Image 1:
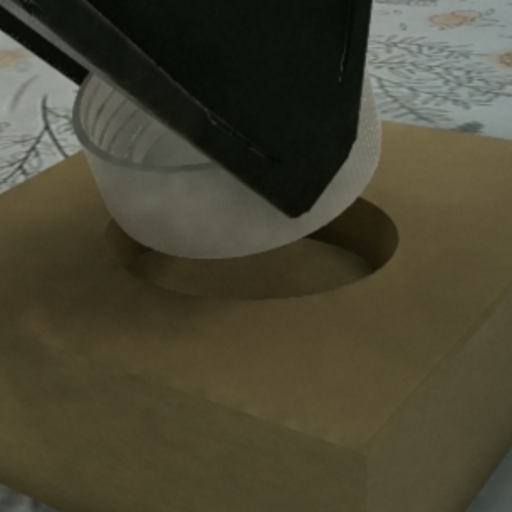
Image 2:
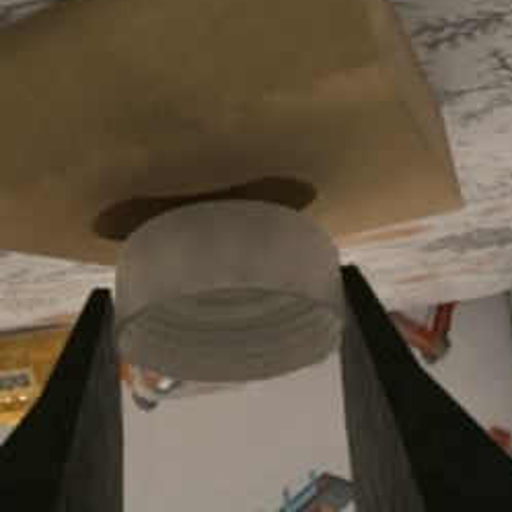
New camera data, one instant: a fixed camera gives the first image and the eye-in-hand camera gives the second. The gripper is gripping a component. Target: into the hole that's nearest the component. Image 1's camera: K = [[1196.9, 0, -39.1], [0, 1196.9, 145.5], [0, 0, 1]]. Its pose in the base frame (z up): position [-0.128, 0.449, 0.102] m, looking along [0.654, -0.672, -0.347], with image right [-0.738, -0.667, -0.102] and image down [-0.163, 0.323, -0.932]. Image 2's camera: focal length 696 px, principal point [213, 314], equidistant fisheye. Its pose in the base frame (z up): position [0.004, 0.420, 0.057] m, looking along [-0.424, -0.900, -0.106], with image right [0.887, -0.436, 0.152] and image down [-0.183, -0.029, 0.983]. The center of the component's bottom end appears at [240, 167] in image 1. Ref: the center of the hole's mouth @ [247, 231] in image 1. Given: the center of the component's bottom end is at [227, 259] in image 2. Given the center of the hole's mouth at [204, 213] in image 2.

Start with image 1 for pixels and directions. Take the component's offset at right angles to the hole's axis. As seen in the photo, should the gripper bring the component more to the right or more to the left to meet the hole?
It should bring it more to the right.
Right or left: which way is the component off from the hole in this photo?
It's off to the left.
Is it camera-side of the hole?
No.
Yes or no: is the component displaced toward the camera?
No
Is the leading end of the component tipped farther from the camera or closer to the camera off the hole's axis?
farther
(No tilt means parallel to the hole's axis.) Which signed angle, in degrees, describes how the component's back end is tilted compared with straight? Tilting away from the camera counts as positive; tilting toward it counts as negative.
-16°
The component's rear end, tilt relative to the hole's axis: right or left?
left
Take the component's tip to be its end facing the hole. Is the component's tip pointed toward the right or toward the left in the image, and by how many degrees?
Toward the right, 13°
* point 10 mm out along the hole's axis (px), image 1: [245, 167]
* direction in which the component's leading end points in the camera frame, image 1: [0.36, 0.77, 0.52]
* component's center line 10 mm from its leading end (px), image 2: [230, 309]
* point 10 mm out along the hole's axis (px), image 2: [212, 267]
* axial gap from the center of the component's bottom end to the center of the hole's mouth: 0.009 m
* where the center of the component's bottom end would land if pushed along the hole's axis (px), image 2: [220, 212]
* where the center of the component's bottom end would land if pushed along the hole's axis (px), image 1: [241, 223]
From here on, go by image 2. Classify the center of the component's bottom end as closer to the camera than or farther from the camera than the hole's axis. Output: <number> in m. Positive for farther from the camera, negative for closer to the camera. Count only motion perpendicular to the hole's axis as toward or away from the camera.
+0.001
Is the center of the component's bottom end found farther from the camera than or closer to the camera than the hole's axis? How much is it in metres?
0.001 m farther
